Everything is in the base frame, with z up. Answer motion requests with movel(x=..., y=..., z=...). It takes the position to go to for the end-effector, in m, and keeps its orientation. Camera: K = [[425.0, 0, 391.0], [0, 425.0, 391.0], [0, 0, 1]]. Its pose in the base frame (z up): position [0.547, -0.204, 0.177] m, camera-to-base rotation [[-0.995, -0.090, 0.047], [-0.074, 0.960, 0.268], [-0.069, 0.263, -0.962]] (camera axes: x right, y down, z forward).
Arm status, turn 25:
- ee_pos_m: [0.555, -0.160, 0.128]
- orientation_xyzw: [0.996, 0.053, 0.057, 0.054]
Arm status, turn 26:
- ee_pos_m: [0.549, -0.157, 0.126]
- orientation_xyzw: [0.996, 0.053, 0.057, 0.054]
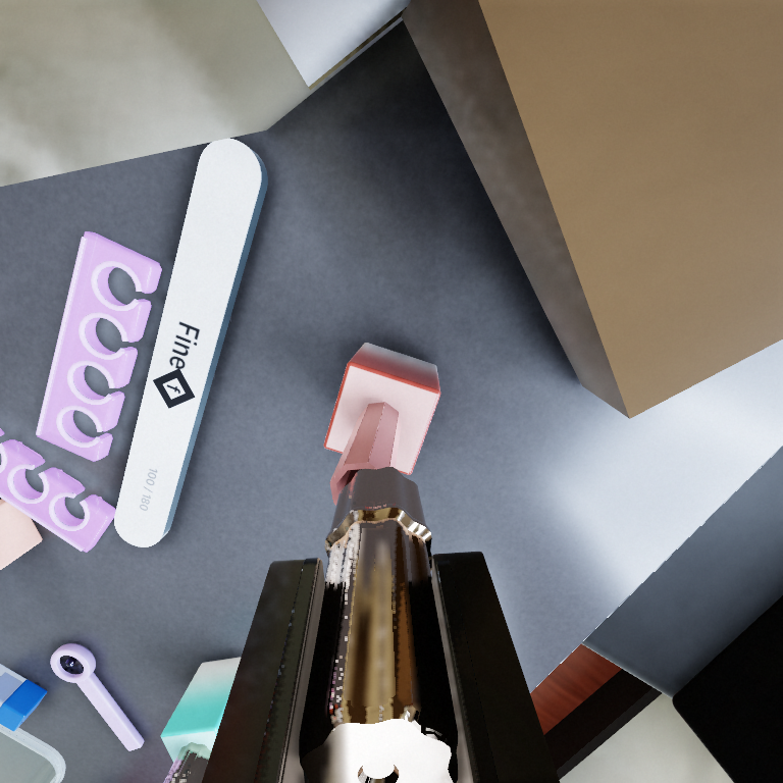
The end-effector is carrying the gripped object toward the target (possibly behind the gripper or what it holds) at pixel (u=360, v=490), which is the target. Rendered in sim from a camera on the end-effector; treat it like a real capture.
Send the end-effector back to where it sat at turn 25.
movel(x=0.555, y=-0.160, z=0.128)

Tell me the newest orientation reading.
[0.996, 0.053, 0.057, 0.054]
